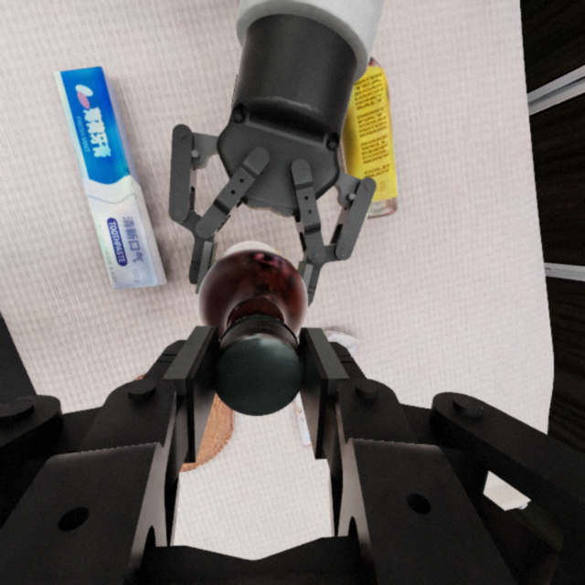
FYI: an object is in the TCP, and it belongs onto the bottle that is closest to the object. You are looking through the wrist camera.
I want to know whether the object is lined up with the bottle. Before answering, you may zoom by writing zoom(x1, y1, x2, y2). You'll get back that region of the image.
zoom(210, 270, 350, 410)
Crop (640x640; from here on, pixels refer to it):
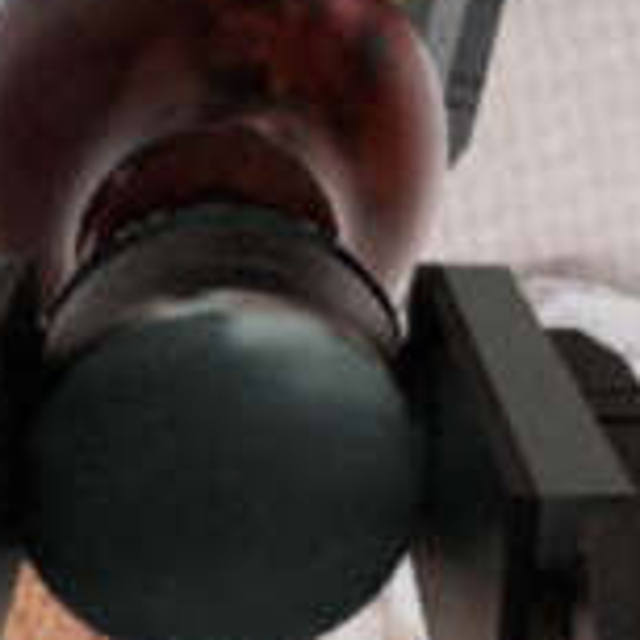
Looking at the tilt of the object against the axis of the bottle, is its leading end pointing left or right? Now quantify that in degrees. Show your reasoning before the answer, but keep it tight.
Leading end at (222, 377)
10 mm back along its center line: (222, 440)
If it were straight, that would be at (225, 427)
The difference has a component of 4.2 px left
At about 13.76 px/mm, that's 4.2 / 13.76 = 0.3 mm
Its rear end leans asin(0.3 / 10) = 2° that way, so its leading end points right
Answer: right, 2°
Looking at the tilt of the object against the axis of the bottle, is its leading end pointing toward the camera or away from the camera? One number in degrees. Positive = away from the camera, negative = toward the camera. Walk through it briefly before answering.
Leading end at (222, 377)
10 mm back along its center line: (222, 440)
If it were straight, that would be at (225, 427)
The difference has a component of 12.6 px away from the camera
At about 12.76 px/mm, that's 12.6 / 12.76 = 1.0 mm
Its rear end leans asin(1.0 / 10) = 6° that way, so its leading end points toward the camera
Answer: -6
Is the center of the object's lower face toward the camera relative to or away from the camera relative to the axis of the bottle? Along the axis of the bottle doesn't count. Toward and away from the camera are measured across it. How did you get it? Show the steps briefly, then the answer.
Leading end at (222, 377), bottle at (213, 300)
Gap along the axis ≈ 9.1 mm
Pushed straight on, it lands at (220, 338)
Its miss has a component of 39.3 px away from the camera
Scale that way ≈ 11.01 px/mm
Offset = 39.3 / 11.01 = 3.6 mm
Answer: away
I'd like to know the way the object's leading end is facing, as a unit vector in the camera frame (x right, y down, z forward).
[-0.10, -0.28, 0.96]
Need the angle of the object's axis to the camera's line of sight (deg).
27°
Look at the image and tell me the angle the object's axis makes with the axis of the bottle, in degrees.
6°
